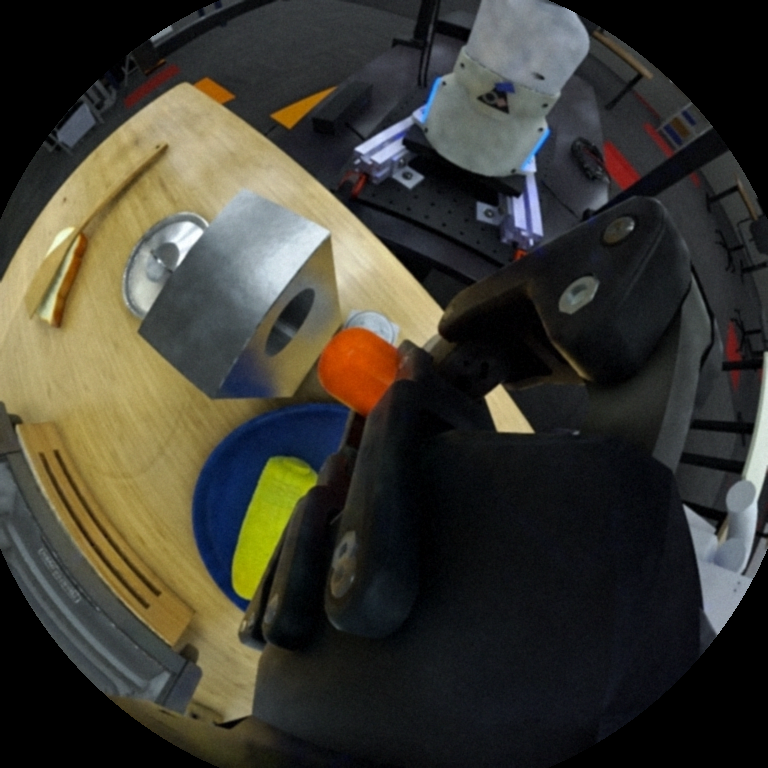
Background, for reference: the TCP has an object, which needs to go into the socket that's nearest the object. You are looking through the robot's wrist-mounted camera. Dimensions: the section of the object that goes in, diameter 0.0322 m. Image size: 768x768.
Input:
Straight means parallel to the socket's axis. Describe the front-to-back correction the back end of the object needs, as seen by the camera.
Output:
Leaning toward the camera
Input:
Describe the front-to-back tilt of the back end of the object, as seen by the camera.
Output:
Leaning away from the camera
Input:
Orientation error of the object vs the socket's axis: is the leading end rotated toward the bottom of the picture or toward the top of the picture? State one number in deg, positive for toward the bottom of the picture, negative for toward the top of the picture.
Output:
0
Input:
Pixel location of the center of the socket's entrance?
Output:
(290, 323)
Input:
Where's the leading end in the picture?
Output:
(326, 346)
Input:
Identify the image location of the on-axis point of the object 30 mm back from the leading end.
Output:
(384, 385)
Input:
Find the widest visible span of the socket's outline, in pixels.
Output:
81 px
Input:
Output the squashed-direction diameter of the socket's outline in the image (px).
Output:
25 px
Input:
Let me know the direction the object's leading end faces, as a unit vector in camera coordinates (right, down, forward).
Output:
[-0.83, -0.56, -0.10]
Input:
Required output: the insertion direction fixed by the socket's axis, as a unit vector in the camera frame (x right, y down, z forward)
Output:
[-0.83, -0.55, -0.07]
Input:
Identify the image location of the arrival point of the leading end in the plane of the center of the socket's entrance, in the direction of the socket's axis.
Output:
(289, 321)
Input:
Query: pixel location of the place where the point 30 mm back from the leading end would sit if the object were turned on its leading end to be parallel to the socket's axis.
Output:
(384, 385)
